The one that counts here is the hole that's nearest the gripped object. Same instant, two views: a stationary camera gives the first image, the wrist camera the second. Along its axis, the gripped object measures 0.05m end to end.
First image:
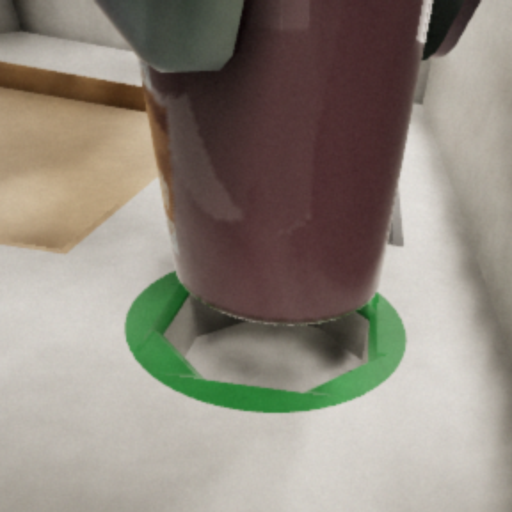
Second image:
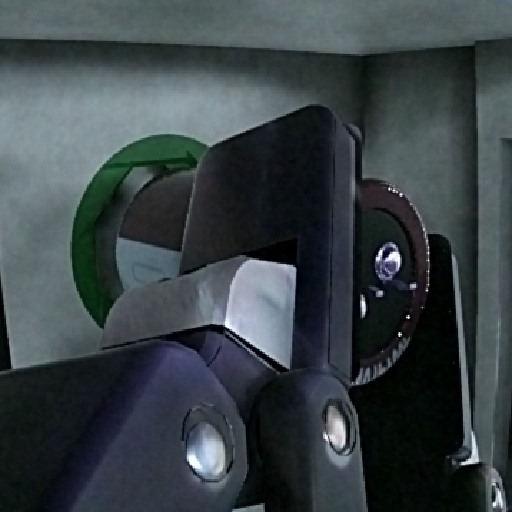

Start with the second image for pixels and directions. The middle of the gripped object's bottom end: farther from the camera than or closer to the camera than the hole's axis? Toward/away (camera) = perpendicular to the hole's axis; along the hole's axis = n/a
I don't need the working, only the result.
closer
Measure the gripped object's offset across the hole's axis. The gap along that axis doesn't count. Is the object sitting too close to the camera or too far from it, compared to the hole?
Too close
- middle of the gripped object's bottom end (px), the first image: (281, 274)
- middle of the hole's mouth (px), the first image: (274, 318)
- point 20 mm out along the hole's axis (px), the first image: (275, 185)
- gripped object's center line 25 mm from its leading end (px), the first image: (283, 67)
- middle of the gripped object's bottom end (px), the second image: (181, 245)
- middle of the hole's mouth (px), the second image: (168, 244)
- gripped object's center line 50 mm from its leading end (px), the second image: (394, 289)
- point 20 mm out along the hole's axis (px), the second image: (232, 257)
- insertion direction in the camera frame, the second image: [-0.72, -0.01, 0.69]
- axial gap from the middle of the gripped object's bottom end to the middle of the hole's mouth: 7 mm
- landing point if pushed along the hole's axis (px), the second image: (161, 241)
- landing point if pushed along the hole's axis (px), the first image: (280, 313)
